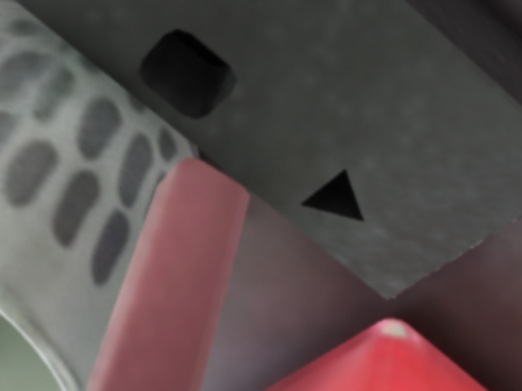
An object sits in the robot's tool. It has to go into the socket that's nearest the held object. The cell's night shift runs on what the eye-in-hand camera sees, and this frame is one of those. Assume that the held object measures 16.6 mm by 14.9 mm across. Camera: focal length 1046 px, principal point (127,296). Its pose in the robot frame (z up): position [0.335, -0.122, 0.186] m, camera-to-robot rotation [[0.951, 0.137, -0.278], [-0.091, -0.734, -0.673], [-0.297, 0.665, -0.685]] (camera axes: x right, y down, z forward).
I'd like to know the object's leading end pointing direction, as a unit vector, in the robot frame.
[-0.05, 0.04, -1.00]
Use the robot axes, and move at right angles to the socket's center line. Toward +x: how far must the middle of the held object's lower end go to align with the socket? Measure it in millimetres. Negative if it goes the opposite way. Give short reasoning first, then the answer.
Move to the right ≈ -13.0 mm, along [0.92, -0.39, 0.00]
Move away from the viewer ≈ -5.6 mm, along [-0.39, -0.92, 0.00]
x: -13.0 × 0.92 + -5.6 × -0.39 = -9.8 mm
=> -9.8
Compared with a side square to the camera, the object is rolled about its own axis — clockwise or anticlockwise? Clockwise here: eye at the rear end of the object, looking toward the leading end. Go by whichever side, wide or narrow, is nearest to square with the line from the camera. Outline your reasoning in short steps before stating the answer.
Across its leading end, its midline runs from (167,174) to (236,217)
Square to the camera, that would run from (162,184) to (242,208)
So it's rolled about 20° clockwise
=> clockwise
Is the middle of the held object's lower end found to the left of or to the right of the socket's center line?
right
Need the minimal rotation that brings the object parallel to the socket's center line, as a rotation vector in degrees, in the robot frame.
[-2, -3, 0]
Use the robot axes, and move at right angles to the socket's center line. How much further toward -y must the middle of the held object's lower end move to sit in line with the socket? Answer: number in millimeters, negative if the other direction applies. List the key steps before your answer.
Move to the right ≈ -13.0 mm, along [0.92, -0.39, 0.00]
Move away from the viewer ≈ -5.6 mm, along [-0.39, -0.92, 0.00]
y: -13.0 × -0.39 + -5.6 × -0.92 = 10.2 mm
=> -10.2
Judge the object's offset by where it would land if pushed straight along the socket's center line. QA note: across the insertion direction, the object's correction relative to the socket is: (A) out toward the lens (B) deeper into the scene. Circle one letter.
A
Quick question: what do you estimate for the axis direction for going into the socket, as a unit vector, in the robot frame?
[0.00, 0.00, -1.00]
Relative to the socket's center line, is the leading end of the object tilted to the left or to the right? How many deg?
4° left
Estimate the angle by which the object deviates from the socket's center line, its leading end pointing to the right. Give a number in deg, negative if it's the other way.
-4
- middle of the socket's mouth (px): (186,75)
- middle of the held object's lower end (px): (202,196)
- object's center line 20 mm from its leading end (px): (181,264)
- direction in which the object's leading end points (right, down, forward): [0.24, -0.70, 0.67]
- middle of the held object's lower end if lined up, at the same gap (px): (150,148)
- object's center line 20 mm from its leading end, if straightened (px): (175,260)
